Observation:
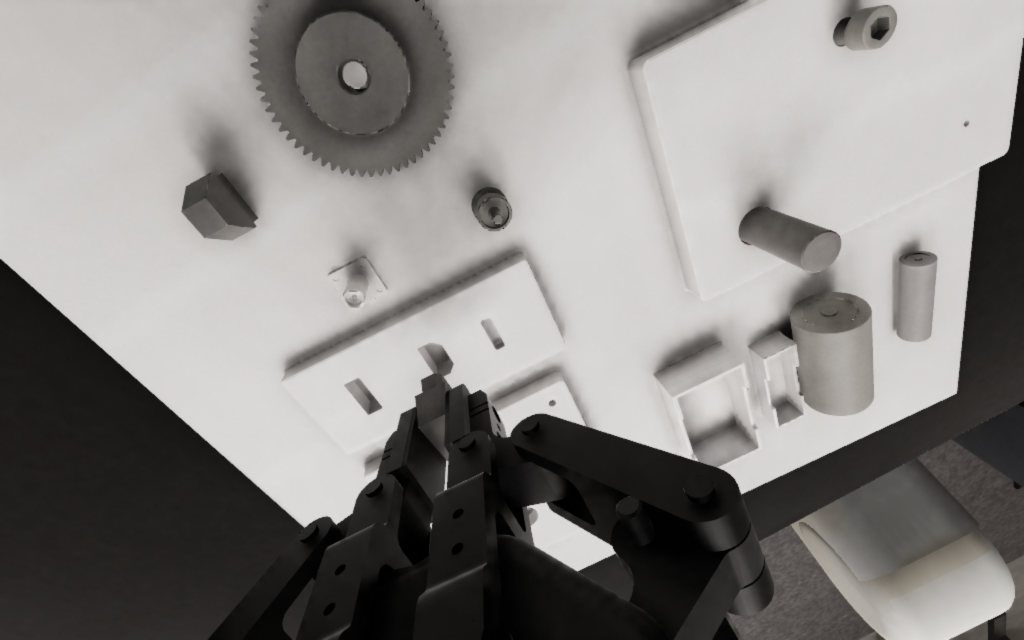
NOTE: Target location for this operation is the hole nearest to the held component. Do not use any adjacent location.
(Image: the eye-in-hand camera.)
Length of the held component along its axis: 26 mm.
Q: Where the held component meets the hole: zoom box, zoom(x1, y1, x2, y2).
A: zoom(370, 310, 500, 440)
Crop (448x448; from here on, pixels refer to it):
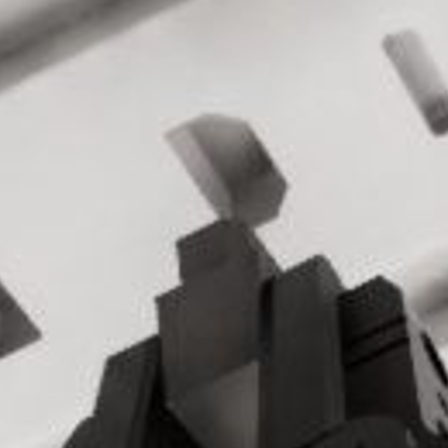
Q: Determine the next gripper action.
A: Swing the held component's rear end 3.0° left and 5.9° closer to the camera, pivoting on its leading end. Move the held component 1.7 mm farther from the camera. Then slide it straight in.
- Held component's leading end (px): x=241, y=272
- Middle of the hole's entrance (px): x=232, y=171
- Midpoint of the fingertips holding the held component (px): x=262, y=407
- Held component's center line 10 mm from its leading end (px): x=251, y=332
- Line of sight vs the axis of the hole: 31.9°
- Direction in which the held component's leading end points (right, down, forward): [-0.24, -0.54, 0.81]
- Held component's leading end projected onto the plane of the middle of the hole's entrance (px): x=232, y=159
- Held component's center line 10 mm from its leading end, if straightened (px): x=246, y=325
